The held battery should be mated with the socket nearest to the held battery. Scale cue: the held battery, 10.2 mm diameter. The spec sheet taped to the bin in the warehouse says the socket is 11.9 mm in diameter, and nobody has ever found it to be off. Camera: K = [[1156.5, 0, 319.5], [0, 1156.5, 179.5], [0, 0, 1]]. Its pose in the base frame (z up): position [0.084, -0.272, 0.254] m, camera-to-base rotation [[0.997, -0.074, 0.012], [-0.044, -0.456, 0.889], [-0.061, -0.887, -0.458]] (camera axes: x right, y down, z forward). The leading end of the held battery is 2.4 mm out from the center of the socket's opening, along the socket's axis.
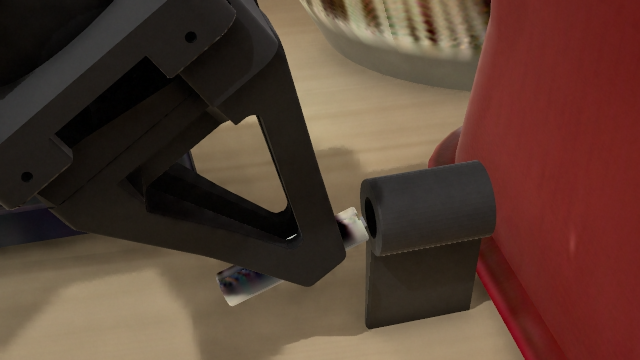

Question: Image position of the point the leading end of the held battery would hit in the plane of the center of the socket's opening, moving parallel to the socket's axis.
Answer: (373, 219)

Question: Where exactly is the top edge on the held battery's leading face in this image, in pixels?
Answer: (356, 204)

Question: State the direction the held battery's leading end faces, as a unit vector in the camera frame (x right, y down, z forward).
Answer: [0.90, -0.44, 0.01]

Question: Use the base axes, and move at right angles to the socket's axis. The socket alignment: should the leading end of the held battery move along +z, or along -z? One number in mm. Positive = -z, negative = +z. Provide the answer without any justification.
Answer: +0.8

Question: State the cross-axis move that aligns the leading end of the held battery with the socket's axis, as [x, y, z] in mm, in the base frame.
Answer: [-0.5, 2.4, -0.8]

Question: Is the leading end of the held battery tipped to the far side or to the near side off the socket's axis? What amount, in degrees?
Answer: Near side, 11 deg

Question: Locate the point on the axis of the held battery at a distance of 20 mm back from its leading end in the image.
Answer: (300, 252)

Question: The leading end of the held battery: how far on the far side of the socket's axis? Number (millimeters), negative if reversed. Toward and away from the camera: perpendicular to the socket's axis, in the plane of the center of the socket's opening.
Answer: -2.6

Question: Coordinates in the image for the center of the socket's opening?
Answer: (370, 217)

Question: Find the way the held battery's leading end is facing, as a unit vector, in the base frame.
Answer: [0.93, 0.17, 0.33]

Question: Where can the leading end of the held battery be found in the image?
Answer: (364, 220)

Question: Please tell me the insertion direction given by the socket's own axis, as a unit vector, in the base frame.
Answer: [0.98, 0.20, 0.00]
